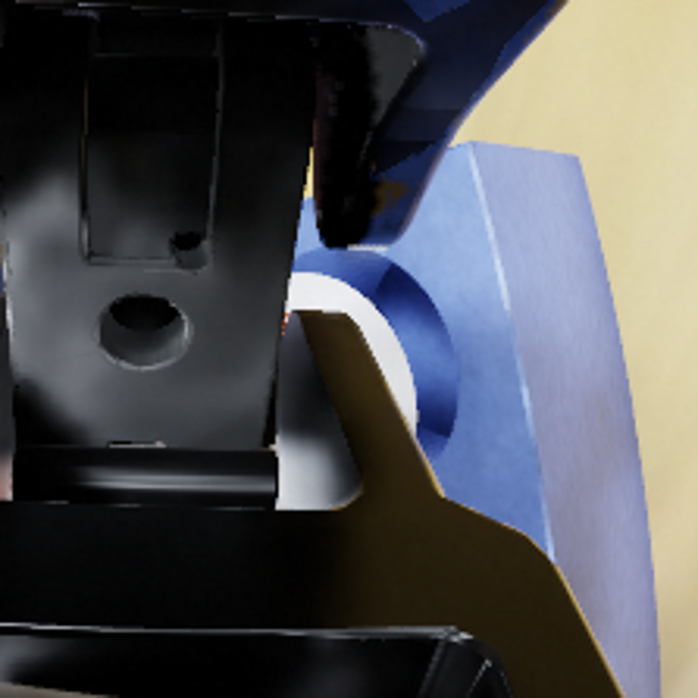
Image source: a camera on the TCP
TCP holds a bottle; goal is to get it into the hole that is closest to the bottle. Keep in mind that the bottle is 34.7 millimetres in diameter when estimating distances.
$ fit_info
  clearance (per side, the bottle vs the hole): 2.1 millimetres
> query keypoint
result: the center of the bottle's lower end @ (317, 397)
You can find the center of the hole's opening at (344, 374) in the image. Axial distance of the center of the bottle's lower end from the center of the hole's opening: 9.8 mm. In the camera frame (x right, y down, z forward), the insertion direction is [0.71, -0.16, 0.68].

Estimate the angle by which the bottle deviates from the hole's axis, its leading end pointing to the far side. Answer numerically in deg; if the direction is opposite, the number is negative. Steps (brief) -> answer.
If it were straight, the bottle would be seen about 40° from end-on
It's seen about 44° from end-on
Its tail end leans 44 - 40 = 4° to the far side, so its leading end points to the near side
Final answer: -4
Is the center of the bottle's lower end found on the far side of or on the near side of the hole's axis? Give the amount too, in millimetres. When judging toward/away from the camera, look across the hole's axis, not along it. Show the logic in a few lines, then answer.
Leading end at (317, 397), hole at (344, 374)
Gap along the axis ≈ 9.8 mm
Pushed straight in, it lands at (356, 383)
Its miss has a component of 9.5 px to the near side
Scale that way ≈ 5.32 px/mm
Offset = 9.5 / 5.32 = 1.8 mm
Final answer: Near side, 1.8 mm
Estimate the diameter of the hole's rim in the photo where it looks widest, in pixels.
258 px
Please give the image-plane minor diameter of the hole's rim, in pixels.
204 px
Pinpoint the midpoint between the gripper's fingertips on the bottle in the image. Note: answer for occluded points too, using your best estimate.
(143, 411)
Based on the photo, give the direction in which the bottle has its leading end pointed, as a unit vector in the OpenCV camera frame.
[0.76, -0.16, 0.63]
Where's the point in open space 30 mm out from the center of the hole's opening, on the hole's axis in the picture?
(201, 419)
